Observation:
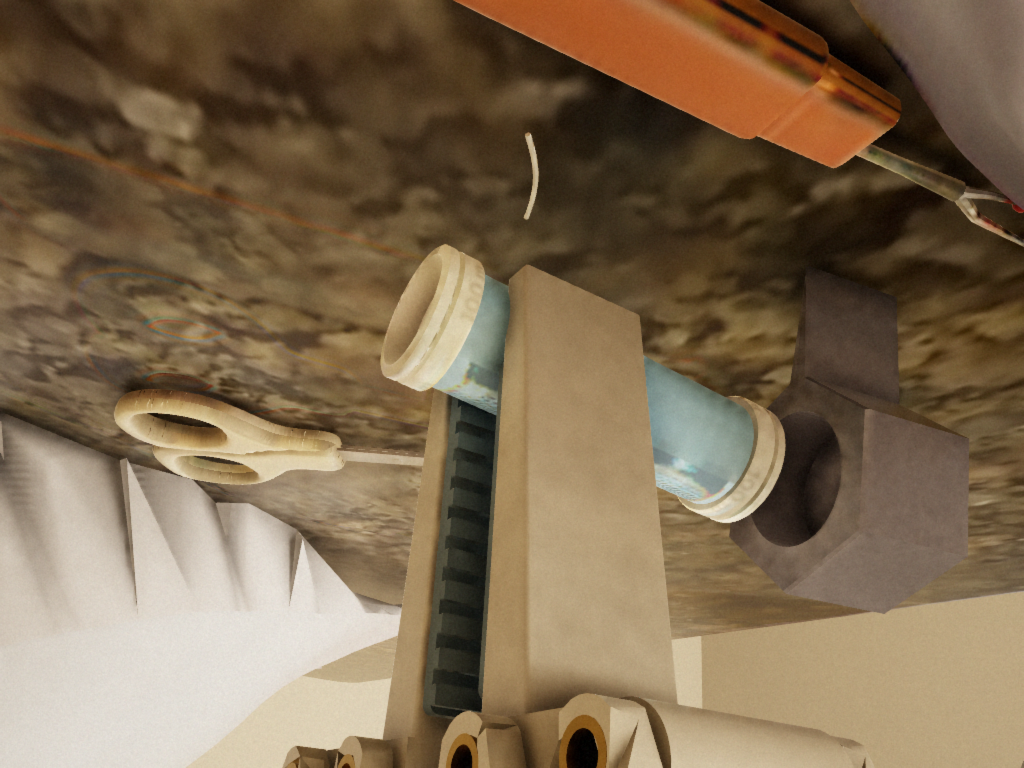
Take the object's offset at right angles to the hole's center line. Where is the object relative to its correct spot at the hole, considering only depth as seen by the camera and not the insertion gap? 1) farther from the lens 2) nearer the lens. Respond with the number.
1
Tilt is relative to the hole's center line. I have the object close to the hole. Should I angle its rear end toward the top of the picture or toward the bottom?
Bottom
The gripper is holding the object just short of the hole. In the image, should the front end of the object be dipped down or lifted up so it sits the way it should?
up
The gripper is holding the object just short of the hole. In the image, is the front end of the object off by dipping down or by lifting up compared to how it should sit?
down
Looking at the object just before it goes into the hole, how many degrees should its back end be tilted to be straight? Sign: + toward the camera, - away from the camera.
-4°
